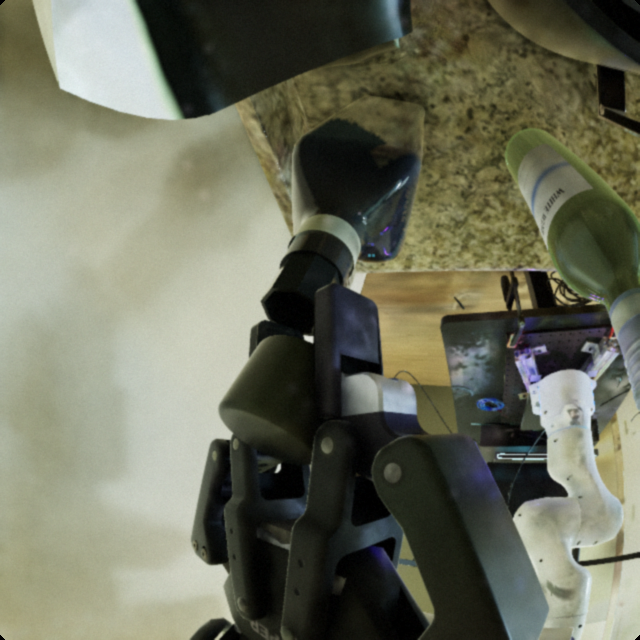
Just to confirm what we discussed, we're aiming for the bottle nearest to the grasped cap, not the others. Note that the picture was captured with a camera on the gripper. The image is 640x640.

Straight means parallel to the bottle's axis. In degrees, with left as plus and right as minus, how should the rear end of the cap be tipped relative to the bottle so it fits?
-5°

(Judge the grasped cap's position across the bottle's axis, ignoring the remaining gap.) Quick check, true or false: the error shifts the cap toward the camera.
True

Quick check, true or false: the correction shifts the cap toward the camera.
False

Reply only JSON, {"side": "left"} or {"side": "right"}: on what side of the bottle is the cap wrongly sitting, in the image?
{"side": "right"}

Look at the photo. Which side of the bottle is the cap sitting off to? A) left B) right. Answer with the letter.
B

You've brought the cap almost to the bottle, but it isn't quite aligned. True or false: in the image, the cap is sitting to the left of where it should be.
False

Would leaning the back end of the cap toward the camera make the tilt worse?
Yes
